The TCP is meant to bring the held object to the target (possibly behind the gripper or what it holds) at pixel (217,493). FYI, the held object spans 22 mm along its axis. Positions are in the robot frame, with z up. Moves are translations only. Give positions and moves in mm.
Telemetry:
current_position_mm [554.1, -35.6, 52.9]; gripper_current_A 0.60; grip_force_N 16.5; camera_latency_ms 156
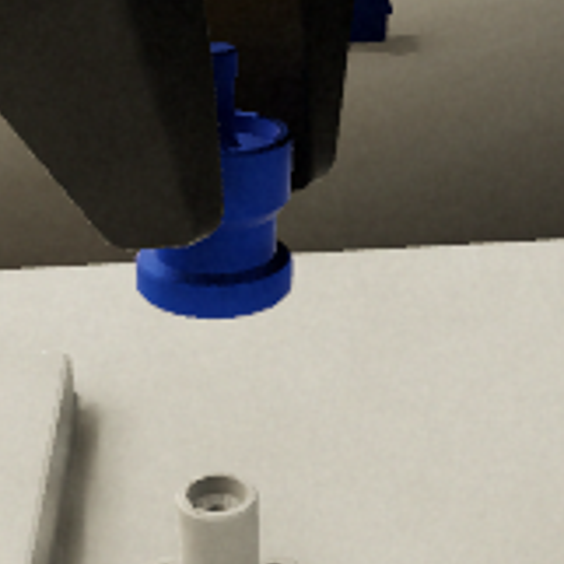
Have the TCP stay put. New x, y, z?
[554.1, -35.6, 52.9]

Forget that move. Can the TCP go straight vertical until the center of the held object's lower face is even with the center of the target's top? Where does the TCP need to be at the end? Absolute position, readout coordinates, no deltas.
[554.1, -35.6, 31.2]

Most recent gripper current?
0.60 A
